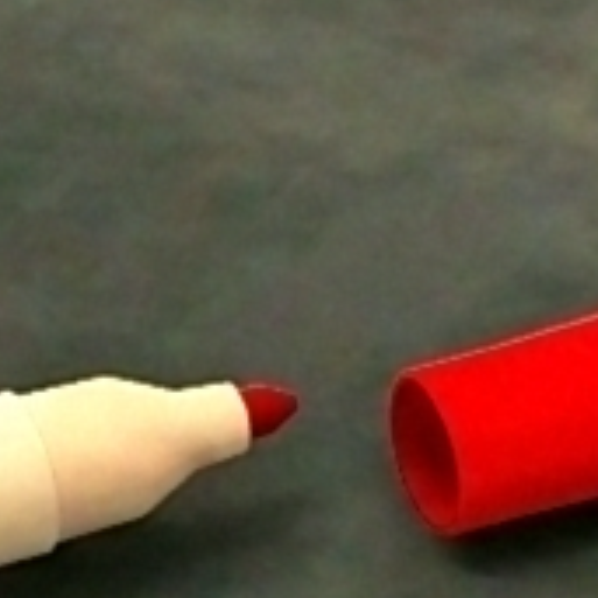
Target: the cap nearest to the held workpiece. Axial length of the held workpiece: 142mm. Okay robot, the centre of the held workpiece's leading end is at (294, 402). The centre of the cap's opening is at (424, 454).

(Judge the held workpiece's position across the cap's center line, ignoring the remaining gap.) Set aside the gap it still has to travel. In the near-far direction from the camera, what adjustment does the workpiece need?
Move it nearer the camera.
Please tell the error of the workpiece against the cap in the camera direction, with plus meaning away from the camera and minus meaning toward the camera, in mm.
+6.2 mm
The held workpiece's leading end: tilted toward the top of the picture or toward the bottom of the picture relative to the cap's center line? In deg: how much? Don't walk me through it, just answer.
0°
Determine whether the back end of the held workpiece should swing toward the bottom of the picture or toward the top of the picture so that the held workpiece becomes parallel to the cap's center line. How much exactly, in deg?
0°
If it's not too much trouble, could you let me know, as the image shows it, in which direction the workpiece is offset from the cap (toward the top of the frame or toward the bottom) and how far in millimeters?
Toward the top of the frame, 7.6 mm
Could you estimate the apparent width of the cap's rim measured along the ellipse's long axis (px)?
148 px
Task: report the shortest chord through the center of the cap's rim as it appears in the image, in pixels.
54 px
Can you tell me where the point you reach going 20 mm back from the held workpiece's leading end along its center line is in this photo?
(91, 455)
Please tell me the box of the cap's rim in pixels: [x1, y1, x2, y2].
[392, 382, 457, 525]
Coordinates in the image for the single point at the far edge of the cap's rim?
(398, 460)
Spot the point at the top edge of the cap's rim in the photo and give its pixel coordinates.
(405, 382)
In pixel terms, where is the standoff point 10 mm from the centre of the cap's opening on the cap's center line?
(324, 481)
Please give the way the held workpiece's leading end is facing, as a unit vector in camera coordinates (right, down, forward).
[0.88, -0.25, 0.41]
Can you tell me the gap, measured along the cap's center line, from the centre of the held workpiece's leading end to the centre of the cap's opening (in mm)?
8.5 mm
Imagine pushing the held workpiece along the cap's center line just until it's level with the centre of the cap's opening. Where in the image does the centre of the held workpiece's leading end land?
(379, 379)
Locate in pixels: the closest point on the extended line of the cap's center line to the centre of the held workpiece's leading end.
(339, 477)
